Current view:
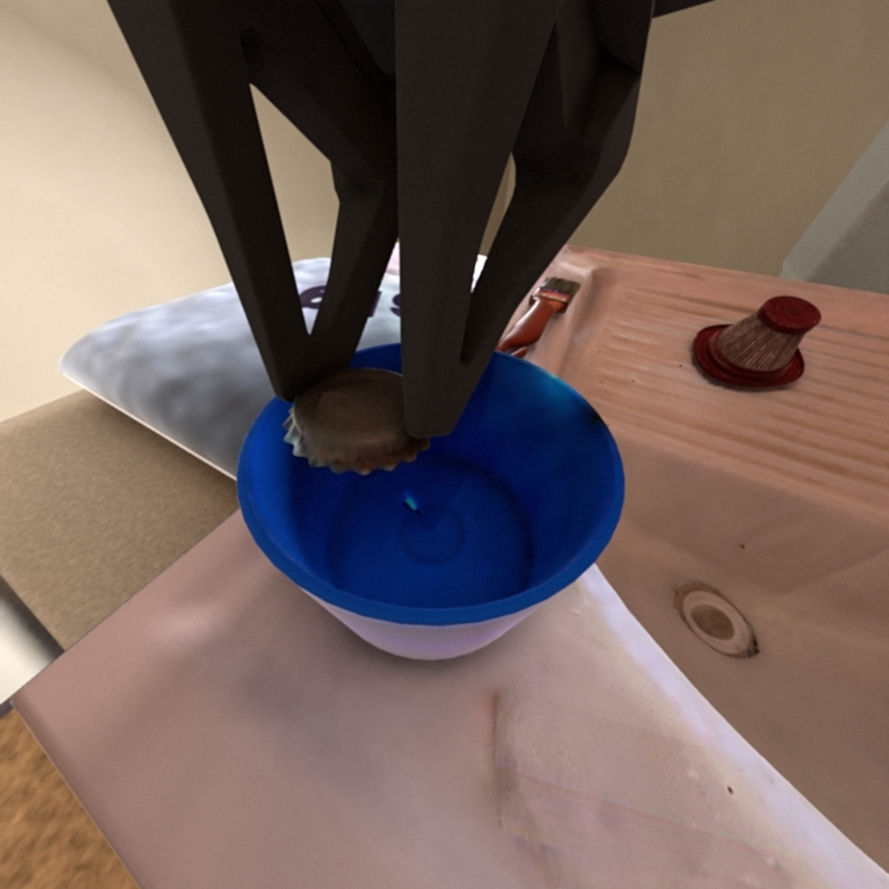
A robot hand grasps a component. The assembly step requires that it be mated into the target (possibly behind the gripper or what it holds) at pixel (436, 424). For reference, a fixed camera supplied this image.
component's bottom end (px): (365,419)
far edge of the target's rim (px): (421,344)
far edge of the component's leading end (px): (368,380)
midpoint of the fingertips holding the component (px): (363,417)
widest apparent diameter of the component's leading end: 156 px
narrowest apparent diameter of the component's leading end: 94 px
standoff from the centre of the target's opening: 9 mm
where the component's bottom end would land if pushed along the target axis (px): (370,445)
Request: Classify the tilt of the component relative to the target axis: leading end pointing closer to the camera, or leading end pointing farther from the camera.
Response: closer
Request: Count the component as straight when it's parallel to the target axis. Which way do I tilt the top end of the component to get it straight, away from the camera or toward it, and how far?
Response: Toward the camera, 2 degrees
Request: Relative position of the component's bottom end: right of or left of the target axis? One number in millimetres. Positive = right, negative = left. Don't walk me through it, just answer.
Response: -17
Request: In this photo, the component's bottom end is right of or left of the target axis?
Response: left
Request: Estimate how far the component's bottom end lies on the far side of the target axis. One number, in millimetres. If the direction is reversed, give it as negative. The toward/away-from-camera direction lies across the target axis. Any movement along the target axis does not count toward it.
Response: -6
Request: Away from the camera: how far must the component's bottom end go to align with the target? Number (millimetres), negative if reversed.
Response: 6
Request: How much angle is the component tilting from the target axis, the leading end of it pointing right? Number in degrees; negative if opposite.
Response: -4
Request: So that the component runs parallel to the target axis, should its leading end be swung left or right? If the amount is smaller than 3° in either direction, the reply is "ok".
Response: right
